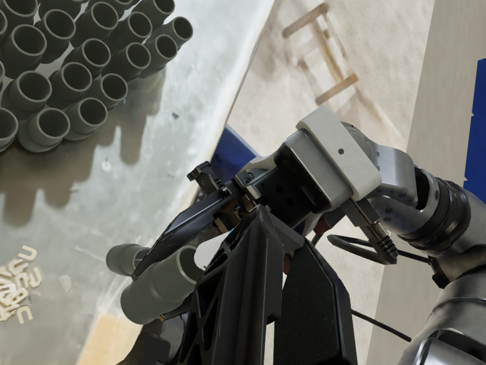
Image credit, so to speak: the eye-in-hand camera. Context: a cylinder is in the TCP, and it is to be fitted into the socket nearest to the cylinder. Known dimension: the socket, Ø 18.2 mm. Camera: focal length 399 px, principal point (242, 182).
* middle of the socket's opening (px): (195, 264)
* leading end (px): (202, 258)
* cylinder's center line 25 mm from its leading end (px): (233, 247)
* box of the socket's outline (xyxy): [179, 247, 209, 281]
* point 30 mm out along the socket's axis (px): (236, 234)
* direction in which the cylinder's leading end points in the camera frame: [-0.62, 0.34, 0.71]
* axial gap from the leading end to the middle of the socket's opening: 4.4 mm
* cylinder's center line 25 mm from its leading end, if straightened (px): (237, 234)
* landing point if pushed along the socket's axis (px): (197, 262)
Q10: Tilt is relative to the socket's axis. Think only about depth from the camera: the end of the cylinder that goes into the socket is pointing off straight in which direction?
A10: Away from the camera
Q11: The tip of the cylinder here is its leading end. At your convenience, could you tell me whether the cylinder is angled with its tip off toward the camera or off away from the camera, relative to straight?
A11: Away
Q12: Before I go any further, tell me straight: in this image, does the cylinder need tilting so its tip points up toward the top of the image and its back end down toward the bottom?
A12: No
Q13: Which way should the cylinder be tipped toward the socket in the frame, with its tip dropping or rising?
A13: dropping
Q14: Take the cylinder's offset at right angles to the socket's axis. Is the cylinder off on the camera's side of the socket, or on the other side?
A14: the other side
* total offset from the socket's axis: 1.7 mm
